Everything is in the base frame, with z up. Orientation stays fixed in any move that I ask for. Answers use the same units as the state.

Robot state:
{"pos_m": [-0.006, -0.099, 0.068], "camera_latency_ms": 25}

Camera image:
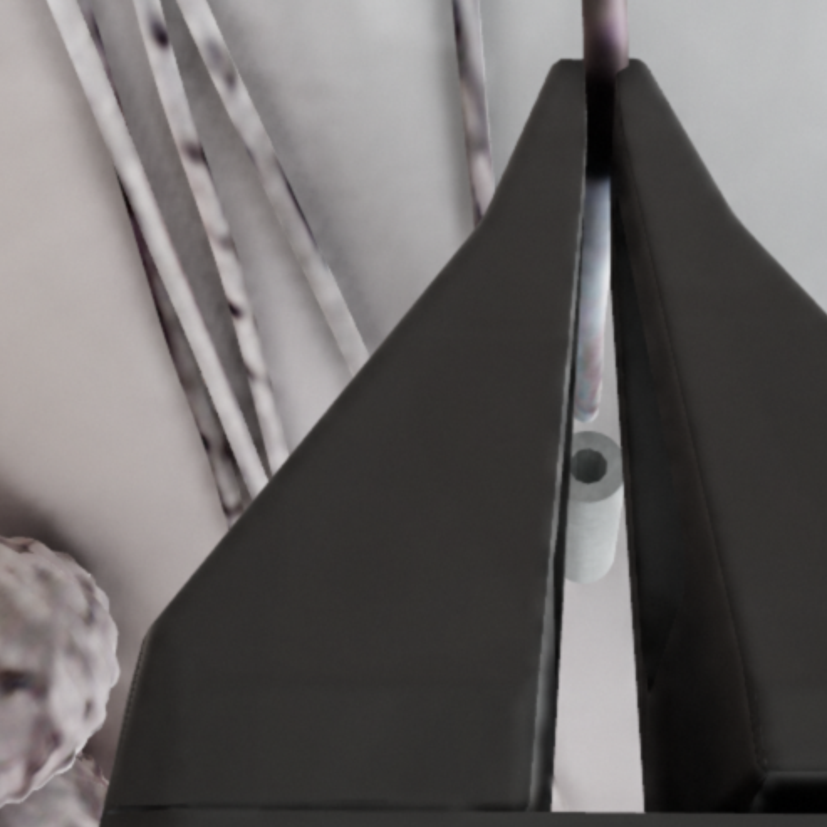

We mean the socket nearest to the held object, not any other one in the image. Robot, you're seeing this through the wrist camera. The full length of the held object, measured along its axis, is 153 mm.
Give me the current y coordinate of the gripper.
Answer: -0.099
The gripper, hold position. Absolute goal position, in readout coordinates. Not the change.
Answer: [-0.006, -0.099, 0.068]
